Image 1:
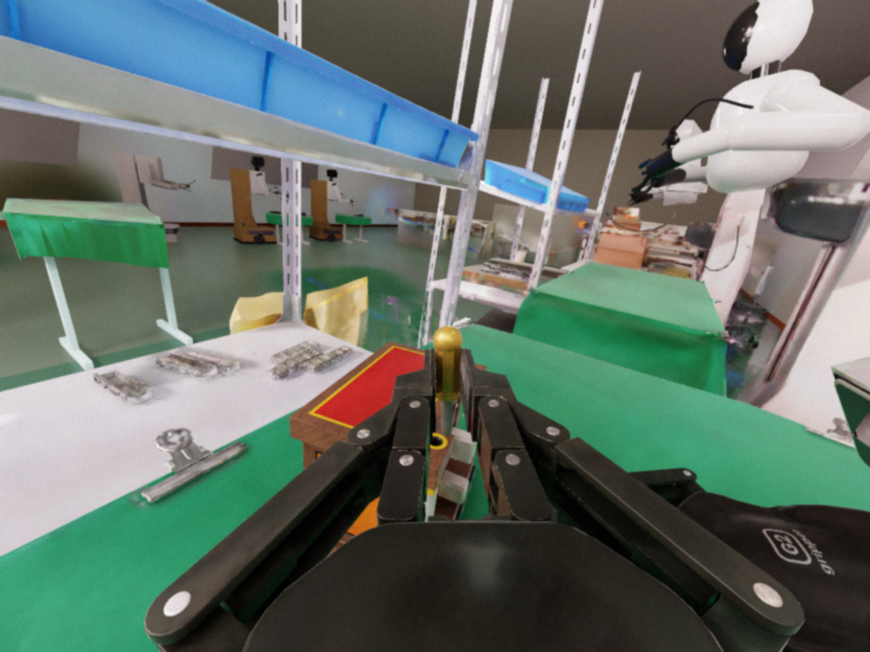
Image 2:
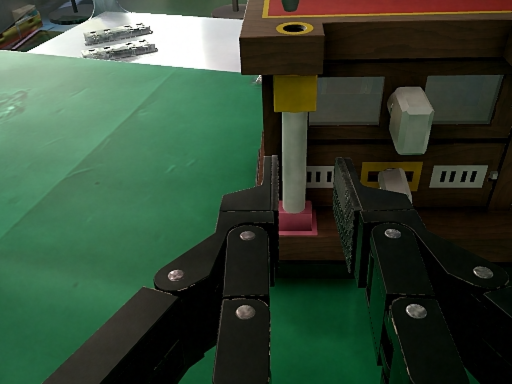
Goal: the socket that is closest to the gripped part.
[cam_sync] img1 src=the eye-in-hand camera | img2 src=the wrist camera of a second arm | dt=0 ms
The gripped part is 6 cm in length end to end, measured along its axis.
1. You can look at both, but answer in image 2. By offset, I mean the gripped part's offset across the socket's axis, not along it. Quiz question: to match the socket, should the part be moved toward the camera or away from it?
Away from it
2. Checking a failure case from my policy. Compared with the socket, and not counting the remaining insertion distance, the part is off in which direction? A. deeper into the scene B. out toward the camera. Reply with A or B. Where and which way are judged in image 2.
B
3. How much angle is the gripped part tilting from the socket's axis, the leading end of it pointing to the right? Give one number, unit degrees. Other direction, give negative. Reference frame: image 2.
+1
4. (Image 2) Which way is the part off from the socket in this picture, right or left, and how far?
Left, 1.4 mm
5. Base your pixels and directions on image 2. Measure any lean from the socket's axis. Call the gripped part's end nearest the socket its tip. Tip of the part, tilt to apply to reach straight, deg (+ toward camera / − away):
-7°
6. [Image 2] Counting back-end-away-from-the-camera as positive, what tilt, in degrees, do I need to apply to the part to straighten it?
-7 degrees
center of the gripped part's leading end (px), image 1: (446, 434)
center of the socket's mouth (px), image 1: (435, 440)
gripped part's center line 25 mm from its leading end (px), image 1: (447, 392)
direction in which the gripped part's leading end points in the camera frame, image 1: [0.00, 0.94, 0.33]
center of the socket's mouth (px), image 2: (294, 28)
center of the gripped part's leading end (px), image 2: (290, 10)
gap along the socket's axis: 7.6 mm
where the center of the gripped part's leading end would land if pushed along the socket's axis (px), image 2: (290, 33)
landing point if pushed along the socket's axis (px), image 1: (444, 446)
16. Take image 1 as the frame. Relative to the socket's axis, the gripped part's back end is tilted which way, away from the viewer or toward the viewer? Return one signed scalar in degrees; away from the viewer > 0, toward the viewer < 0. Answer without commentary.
+1
